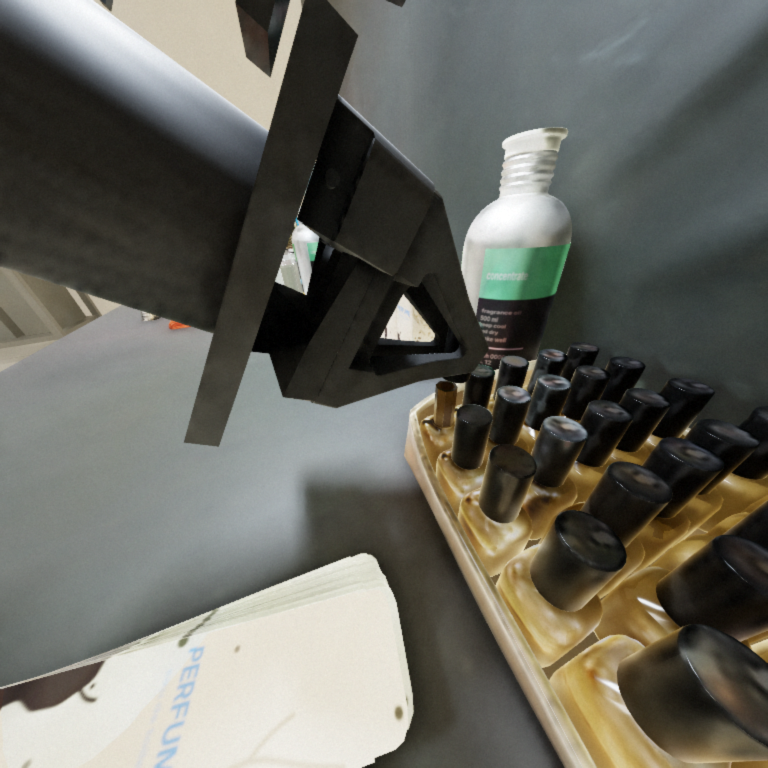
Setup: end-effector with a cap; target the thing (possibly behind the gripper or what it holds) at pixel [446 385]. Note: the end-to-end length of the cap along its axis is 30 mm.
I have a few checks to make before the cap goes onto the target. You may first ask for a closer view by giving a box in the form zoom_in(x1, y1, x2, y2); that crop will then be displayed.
zoom_in(410, 330, 510, 430)
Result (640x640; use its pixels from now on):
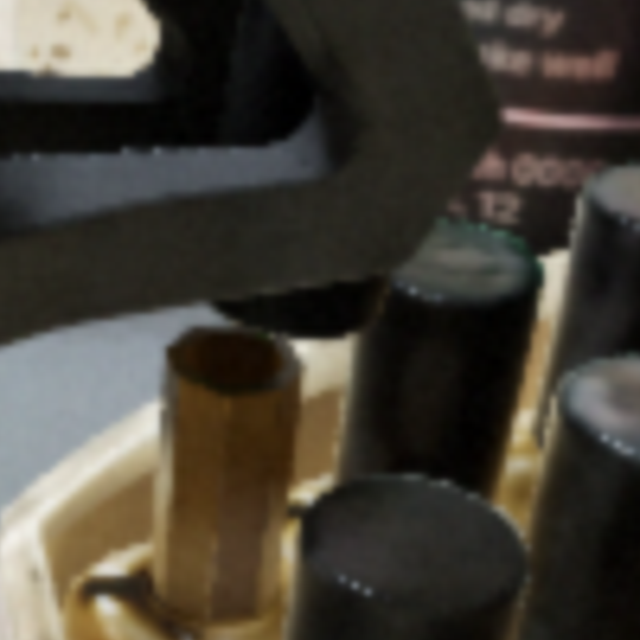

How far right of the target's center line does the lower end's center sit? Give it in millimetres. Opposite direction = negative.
3.7

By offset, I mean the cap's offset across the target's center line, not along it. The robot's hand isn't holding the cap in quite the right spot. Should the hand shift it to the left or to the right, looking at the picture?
It should shift it to the left.
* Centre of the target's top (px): [233, 357]
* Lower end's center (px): [284, 296]
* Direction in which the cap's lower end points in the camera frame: [-0.05, 0.85, 0.53]
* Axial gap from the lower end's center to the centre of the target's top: 6.6 mm
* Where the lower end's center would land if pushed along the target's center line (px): [276, 363]
